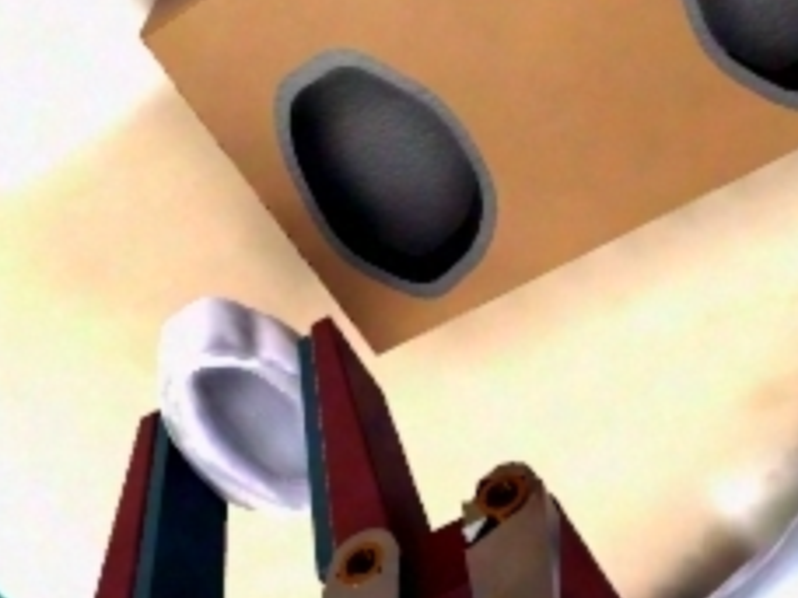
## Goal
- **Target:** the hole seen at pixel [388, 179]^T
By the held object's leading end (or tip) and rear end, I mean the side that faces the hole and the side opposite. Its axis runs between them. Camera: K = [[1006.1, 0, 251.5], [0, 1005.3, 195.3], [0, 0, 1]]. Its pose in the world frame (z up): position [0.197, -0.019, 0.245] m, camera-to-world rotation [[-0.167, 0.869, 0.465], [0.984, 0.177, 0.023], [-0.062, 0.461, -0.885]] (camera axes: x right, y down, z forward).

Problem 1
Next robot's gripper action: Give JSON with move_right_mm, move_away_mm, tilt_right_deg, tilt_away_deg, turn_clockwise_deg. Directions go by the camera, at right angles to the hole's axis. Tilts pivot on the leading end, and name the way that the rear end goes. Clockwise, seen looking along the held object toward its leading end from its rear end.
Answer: {"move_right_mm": 25.2, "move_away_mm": -36.8, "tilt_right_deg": -8, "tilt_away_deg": -3, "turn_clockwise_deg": 0}
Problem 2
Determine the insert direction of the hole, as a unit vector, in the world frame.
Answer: [0.00, 0.00, -1.00]
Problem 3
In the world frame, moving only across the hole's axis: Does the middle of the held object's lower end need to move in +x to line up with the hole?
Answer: no
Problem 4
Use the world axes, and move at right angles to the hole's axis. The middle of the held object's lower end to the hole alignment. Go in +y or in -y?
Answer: +y
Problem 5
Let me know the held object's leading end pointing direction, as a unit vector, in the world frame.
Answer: [-0.02, -0.15, -0.99]
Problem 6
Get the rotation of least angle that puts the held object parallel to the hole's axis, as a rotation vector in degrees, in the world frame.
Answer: [9, -1, 0]
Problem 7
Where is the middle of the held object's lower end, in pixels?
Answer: (256,385)
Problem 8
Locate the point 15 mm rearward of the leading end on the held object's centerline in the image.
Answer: (263,439)
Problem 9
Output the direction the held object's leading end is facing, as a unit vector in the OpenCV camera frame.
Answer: [-0.09, -0.50, 0.86]
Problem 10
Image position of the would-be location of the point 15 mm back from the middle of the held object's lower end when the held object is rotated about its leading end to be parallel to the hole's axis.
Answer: (251,437)
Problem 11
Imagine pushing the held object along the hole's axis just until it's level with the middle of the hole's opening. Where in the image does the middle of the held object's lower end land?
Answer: (260,337)
